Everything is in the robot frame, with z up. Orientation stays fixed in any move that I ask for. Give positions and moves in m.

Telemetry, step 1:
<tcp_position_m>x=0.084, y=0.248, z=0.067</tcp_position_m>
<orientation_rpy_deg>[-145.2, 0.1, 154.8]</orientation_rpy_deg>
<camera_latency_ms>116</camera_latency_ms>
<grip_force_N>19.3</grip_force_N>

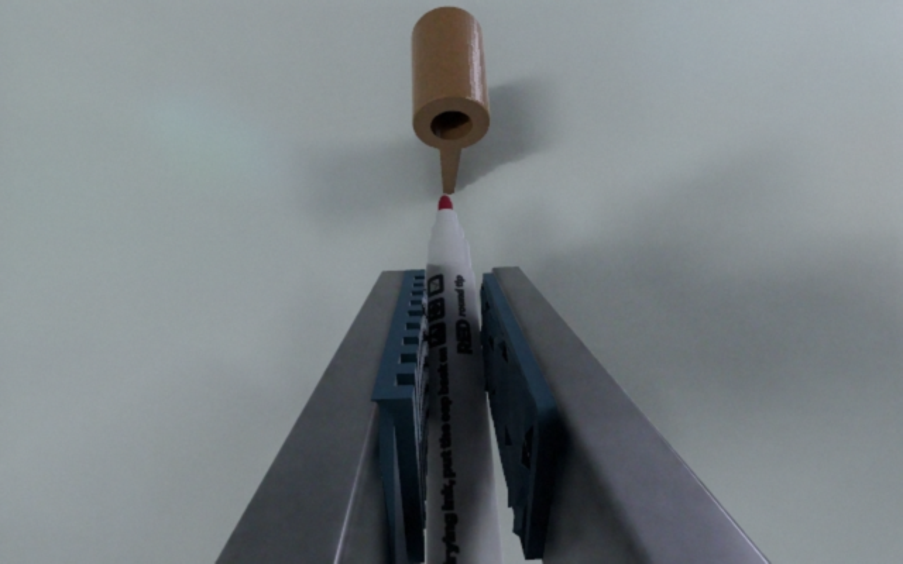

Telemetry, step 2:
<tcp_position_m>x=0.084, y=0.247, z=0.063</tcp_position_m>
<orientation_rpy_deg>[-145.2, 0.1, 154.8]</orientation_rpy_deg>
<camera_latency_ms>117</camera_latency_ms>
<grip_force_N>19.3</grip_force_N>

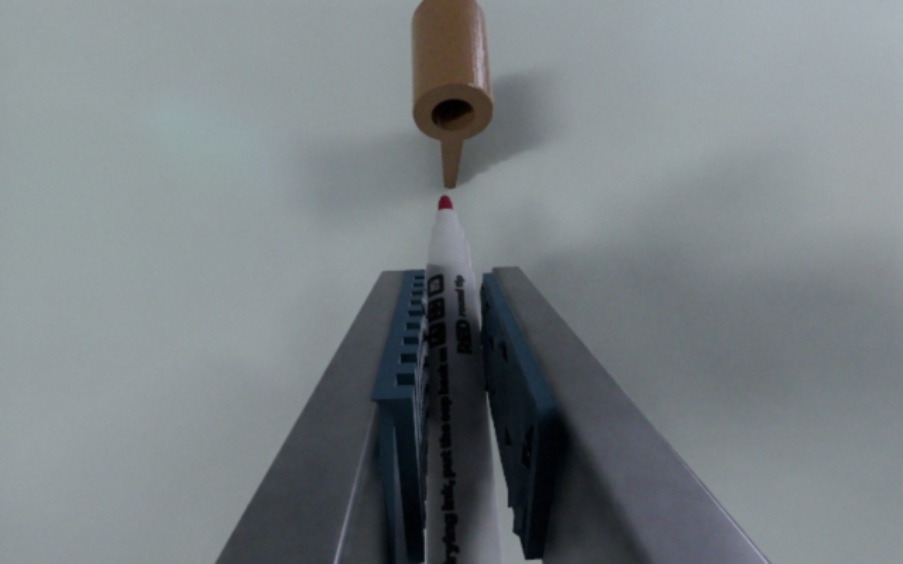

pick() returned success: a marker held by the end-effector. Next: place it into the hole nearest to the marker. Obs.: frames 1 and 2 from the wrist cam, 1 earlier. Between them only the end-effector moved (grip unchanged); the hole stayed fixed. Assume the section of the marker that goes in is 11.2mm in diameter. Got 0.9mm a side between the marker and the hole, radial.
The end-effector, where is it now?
x=0.084, y=0.247, z=0.063
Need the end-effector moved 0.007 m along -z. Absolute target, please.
x=0.084, y=0.247, z=0.056
